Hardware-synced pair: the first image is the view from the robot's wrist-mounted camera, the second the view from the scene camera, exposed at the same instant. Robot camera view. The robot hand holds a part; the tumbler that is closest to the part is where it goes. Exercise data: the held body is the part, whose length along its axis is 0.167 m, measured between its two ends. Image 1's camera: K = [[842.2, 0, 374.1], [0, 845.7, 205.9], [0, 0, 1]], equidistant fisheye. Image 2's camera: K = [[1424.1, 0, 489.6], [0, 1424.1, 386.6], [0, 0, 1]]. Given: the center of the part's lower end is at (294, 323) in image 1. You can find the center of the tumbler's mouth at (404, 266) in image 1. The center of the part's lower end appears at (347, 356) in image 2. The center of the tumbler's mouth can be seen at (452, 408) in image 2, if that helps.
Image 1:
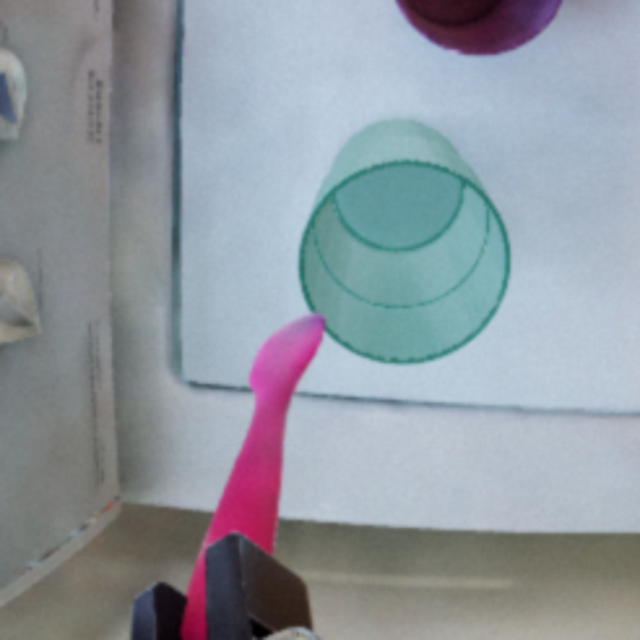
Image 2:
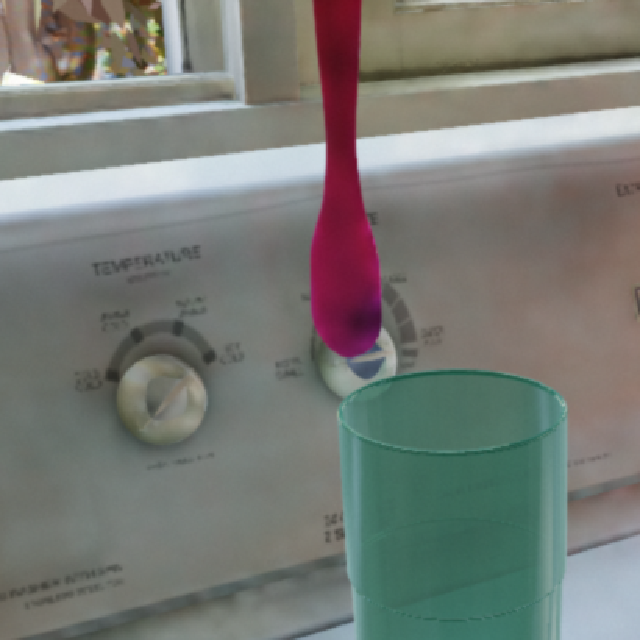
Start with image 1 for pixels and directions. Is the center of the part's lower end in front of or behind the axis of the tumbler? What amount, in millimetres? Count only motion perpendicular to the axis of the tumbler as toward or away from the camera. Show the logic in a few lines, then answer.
Image 1: leading end at (294, 323), tumbler at (404, 266)
Image 2: leading end at (347, 356), tumbler at (452, 408)
Let g be the gap along the axis, d the offset away from image 1's camera, and s the offset to the right in image 1
s ≈ -36.5 mm
In image 1 it looks 17.5 mm out along the axis: 0.29 g + 0.94 d + 0.2 s = 17.5
In image 2 it looks 18.9 mm out along the axis: 0.93 g - 0.15 d - 0.32 s = 18.9
Solving: g = 11.4 mm, d = 22.9 mm
So: 22.9 mm behind

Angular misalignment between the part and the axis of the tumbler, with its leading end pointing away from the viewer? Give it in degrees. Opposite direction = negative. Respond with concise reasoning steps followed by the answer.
Leading end at (294, 323)
50 mm back along its center line: (278, 380)
If it were straight, that would be at (277, 381)
The difference has a component of 1.0 px toward the viewer
At about 3.01 px/mm, that's 1.0 / 3.01 = 0.3 mm
Its back end leans asin(0.3 / 50) = 0° that way
So: 0

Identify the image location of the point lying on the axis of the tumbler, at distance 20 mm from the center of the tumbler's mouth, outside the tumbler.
(405, 282)

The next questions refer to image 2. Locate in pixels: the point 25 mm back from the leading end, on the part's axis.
(345, 287)

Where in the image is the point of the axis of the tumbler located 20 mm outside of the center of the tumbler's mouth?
(451, 352)

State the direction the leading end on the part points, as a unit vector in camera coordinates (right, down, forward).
[0.00, 0.94, 0.35]

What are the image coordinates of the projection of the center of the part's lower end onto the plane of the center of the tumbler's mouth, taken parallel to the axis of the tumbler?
(349, 387)

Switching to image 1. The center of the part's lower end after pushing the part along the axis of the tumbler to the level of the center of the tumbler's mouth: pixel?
(297, 312)
